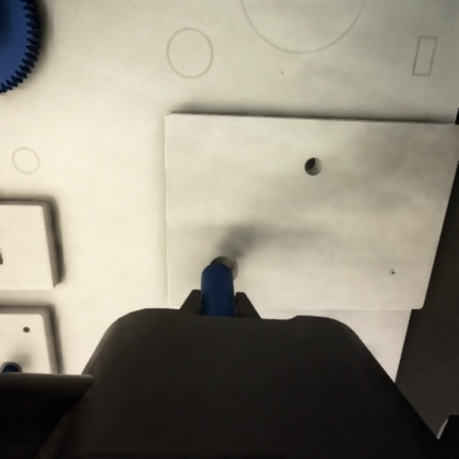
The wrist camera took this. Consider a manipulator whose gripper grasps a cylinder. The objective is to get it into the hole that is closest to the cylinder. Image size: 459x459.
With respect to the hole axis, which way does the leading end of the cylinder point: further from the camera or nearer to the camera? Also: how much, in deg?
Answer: nearer, 6°
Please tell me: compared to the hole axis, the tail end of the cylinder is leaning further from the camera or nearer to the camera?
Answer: further
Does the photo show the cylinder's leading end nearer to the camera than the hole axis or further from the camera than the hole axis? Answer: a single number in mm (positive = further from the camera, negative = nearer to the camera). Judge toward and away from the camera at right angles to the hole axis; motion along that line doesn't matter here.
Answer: -2.0
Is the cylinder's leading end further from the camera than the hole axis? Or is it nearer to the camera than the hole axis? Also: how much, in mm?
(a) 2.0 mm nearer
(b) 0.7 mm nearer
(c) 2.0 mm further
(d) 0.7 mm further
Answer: a
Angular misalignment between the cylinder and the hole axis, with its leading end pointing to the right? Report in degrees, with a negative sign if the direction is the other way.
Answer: 0
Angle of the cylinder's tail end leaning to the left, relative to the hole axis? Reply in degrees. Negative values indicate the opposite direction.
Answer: 0
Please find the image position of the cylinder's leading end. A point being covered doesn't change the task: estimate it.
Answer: (217, 276)
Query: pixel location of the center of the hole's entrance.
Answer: (223, 270)
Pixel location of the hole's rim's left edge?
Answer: (208, 270)
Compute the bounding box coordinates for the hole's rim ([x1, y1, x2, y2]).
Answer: [208, 256, 238, 283]
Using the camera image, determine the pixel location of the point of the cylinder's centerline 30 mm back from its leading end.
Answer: (217, 312)
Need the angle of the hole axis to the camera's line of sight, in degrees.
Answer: 26°
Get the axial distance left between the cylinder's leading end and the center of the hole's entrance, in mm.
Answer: 11.1 mm
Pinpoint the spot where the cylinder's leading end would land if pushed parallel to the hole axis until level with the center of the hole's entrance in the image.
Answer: (216, 267)
